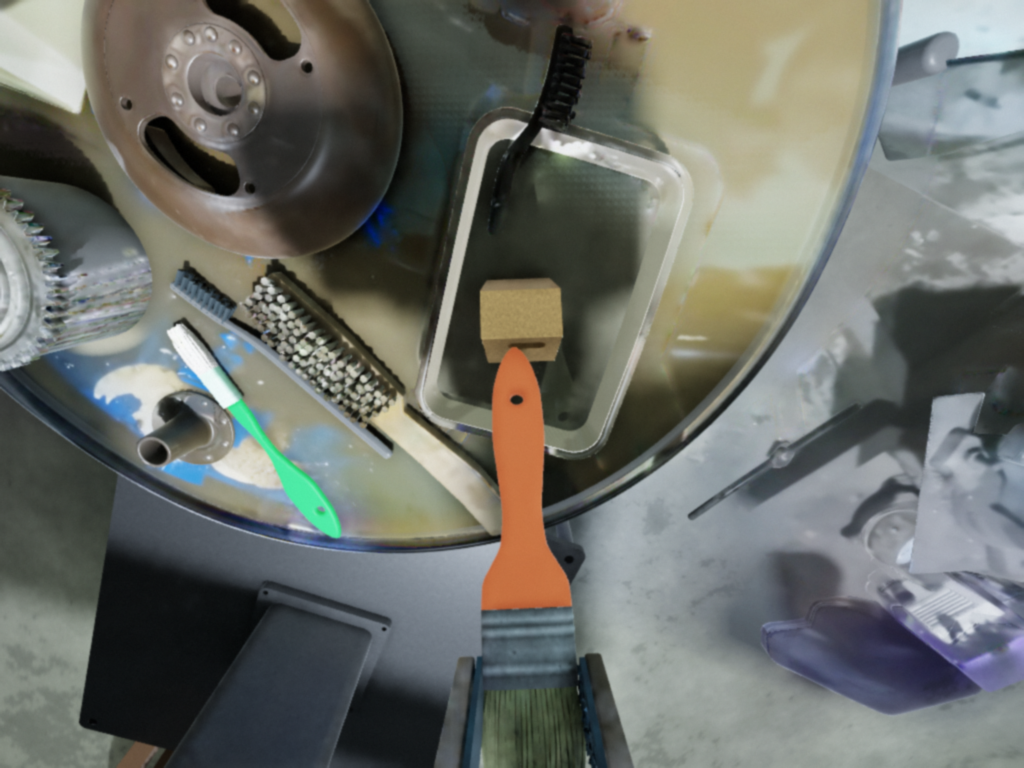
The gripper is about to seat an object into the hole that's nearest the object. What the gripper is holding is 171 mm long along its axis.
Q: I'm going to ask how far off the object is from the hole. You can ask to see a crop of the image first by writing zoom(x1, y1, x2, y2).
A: zoom(430, 300, 600, 470)
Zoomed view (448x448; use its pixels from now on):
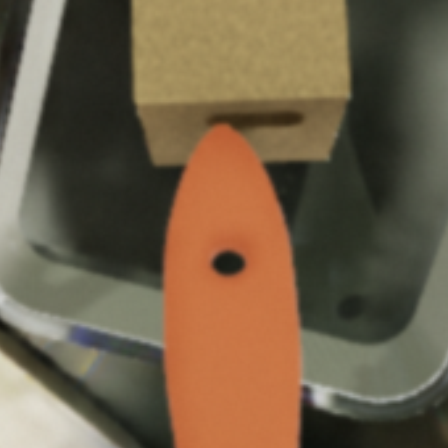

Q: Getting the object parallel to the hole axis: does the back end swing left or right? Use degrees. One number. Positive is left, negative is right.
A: 1

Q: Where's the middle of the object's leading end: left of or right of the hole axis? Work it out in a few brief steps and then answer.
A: Leading end at [222, 129], hole at [255, 120]
Gap along the axis ≈ 1.4 mm
Pushed straight in, it lands at [221, 122]
Its miss has a component of 33.5 px left
Scale that way ≈ 5.47 px/mm
Offset = 33.5 / 5.47 = 6.1 mm
Final answer: left

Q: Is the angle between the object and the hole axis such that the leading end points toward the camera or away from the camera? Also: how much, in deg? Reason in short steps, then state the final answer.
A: If it were straight, the object would be seen about 75° from end-on
It's seen about 63° from end-on
Its back end leans 75 - 63 = 12° toward the camera, so its leading end points away from the camera
Final answer: 12° away
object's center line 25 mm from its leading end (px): [228, 257]
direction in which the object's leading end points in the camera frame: [-0.04, -0.93, 0.37]
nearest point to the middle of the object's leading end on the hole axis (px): [255, 127]
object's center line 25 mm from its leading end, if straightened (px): [226, 264]
